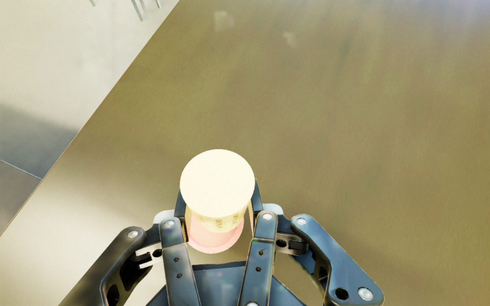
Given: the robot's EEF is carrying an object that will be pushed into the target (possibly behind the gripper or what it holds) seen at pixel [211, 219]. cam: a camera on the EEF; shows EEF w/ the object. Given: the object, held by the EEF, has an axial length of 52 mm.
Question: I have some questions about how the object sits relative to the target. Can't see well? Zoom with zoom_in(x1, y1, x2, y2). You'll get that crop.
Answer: zoom_in(160, 140, 290, 270)
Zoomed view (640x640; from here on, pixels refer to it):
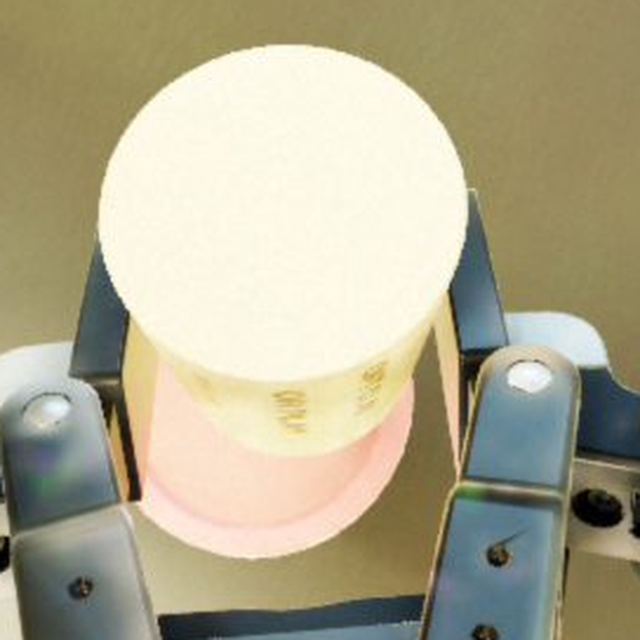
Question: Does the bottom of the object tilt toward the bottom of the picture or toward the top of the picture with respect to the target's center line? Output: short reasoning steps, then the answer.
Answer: Bottom at [299, 338]
50 mm back along its center line: [285, 208]
If it were straight, that would be at [255, 255]
The difference has a component of 47.9 px toward the top of the picture
At about 7.71 px/mm, that's 47.9 / 7.71 = 6.2 mm
Its back end leans asin(6.2 / 50) = 7° that way, so its bottom points toward the bottom of the picture
Answer: Down
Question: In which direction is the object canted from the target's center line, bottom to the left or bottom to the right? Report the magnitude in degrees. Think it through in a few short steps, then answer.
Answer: Bottom at [299, 338]
50 mm back along its center line: [285, 208]
If it were straight, that would be at [255, 255]
The difference has a component of 27.4 px to the right
At about 7.93 px/mm, that's 27.4 / 7.93 = 3.5 mm
Its back end leans asin(3.5 / 50) = 4° that way, so its bottom points to the left
Answer: 4° left
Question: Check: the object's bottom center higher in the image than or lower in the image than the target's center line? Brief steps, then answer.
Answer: Bottom at [299, 338], target at [256, 389]
Gap along the axis ≈ 23.0 mm
Pushed straight in, it lands at [313, 365]
Its miss has a component of 23.9 px toward the top of the picture
Scale that way ≈ 5.82 px/mm
Offset = 23.9 / 5.82 = 4.1 mm
Answer: Higher
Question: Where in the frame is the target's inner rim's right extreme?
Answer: [388, 389]
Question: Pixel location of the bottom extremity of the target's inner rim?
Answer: [249, 529]
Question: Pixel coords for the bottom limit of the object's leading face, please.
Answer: [294, 458]
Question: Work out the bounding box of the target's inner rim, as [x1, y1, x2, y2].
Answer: [124, 262, 387, 527]
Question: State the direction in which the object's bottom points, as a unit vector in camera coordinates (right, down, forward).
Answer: [-0.04, 0.51, 0.86]
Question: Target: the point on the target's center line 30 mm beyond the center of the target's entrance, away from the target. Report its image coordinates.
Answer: [228, 356]
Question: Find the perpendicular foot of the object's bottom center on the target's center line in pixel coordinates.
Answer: [235, 364]
